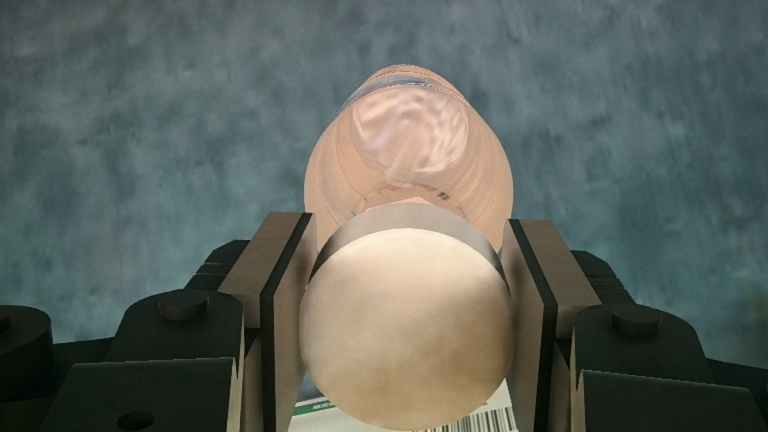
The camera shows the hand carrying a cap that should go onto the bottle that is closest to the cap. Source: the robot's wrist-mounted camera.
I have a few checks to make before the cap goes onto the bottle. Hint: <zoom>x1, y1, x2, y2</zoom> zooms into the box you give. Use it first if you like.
<zoom>180, 32, 580, 432</zoom>
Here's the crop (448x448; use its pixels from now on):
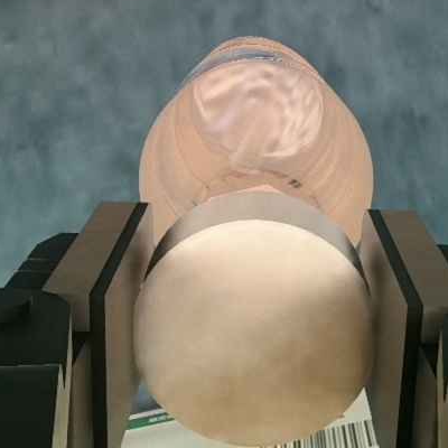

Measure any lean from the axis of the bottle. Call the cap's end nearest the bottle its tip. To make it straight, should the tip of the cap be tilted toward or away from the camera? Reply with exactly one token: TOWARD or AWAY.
AWAY

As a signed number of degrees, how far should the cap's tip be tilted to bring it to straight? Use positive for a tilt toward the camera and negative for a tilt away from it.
-3.2°

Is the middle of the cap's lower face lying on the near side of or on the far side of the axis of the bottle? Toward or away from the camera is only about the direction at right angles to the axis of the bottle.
near side

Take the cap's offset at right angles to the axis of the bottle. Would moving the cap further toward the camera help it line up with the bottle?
No

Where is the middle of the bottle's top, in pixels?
(255, 258)

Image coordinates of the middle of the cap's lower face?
(254, 297)

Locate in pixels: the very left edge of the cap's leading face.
(144, 296)

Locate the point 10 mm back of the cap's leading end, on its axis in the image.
(254, 327)

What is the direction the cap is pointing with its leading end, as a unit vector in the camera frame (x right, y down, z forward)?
[0.03, -0.28, 0.96]

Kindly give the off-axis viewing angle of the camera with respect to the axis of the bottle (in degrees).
16.4

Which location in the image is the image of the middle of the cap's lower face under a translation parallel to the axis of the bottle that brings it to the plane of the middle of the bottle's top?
(255, 248)

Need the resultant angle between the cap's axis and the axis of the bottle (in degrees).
3.2
